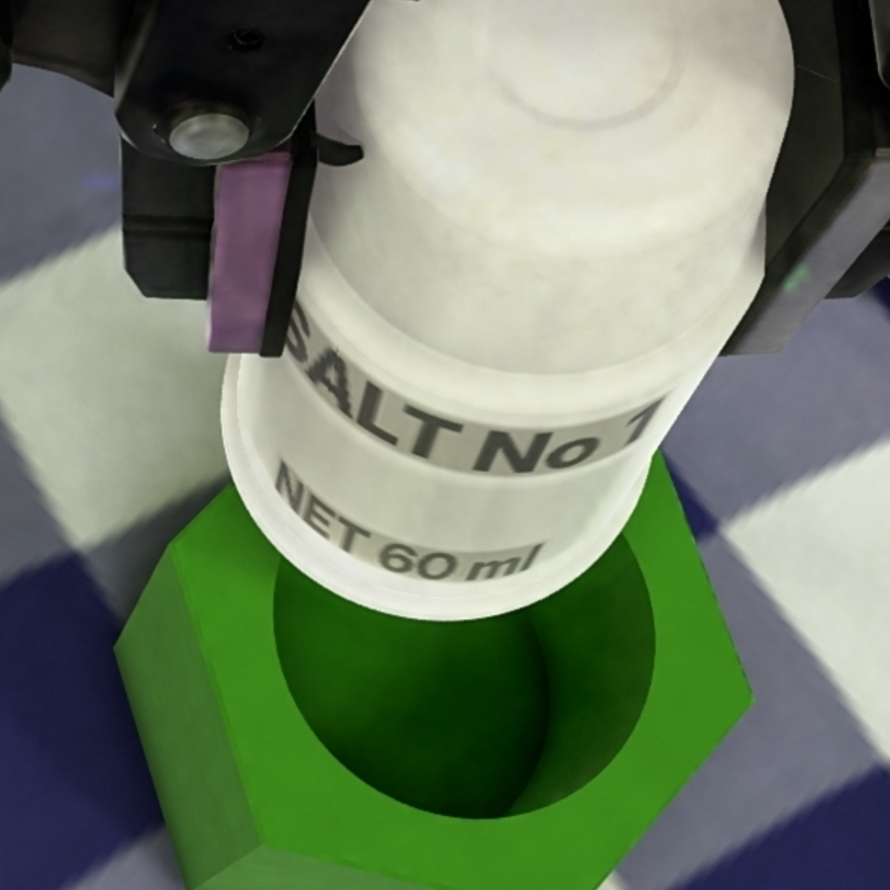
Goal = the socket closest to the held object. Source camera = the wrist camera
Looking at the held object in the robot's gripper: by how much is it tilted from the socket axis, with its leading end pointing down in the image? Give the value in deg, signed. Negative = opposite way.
2
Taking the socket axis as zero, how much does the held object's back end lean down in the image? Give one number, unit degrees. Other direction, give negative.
-2
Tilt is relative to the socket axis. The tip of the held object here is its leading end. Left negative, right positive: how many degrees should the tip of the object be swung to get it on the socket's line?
-8°
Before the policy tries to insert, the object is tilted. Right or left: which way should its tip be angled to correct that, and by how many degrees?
Left, 8 degrees
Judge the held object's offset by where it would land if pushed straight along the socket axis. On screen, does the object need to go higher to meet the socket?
No
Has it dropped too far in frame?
No
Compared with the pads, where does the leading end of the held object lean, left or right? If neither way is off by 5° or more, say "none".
none
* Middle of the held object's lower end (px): (434, 415)
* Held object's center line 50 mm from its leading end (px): (525, 178)
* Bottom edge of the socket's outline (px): (476, 819)
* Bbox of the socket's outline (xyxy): [273, 435, 654, 818]
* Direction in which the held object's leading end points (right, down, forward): [0.00, 0.30, 0.95]
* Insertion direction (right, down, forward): [-0.14, 0.27, 0.95]
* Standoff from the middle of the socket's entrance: 24.4 mm
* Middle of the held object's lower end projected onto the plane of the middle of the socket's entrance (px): (375, 488)
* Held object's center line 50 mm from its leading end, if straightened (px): (614, 196)
